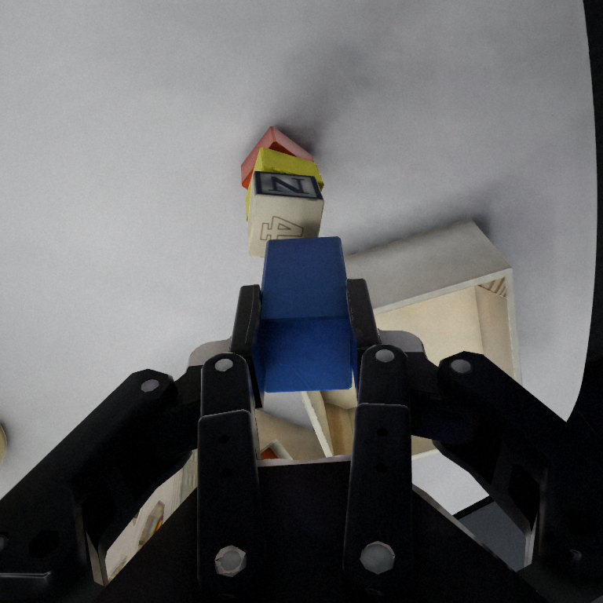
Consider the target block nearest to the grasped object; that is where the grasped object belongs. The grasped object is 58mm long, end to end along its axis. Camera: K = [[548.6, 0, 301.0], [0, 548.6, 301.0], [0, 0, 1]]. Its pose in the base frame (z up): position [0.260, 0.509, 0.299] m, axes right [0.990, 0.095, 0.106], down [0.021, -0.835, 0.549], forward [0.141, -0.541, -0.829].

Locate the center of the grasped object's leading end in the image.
[304, 270]
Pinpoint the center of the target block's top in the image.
[286, 229]
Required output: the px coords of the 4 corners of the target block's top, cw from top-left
[254, 193], [325, 200], [314, 262], [248, 257]
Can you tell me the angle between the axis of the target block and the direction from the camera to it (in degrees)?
26
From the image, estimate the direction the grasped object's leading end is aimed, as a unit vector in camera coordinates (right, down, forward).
[0.00, -0.52, 0.85]
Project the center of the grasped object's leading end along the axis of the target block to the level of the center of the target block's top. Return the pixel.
[299, 244]
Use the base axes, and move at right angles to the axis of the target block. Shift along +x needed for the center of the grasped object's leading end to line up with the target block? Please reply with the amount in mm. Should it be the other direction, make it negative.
-6.4
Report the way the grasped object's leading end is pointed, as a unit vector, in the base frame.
[0.11, -0.03, -0.99]
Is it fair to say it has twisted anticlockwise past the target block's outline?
Yes
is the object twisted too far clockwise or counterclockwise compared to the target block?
counterclockwise
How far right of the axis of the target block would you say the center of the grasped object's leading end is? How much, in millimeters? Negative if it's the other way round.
+4.3
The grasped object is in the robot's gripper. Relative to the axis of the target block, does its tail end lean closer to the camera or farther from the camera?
Closer
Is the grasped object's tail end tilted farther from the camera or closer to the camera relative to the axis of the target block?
Closer
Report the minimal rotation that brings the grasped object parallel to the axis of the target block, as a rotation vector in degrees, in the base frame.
[1, 6, 0]
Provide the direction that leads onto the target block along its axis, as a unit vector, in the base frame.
[0.00, 0.00, -1.00]
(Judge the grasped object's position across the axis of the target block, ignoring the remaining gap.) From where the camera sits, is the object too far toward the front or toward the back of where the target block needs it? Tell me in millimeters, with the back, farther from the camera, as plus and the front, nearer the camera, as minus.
+8.6 mm
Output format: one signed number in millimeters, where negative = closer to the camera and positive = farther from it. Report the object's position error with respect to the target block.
8.6
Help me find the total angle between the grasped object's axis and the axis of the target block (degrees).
6
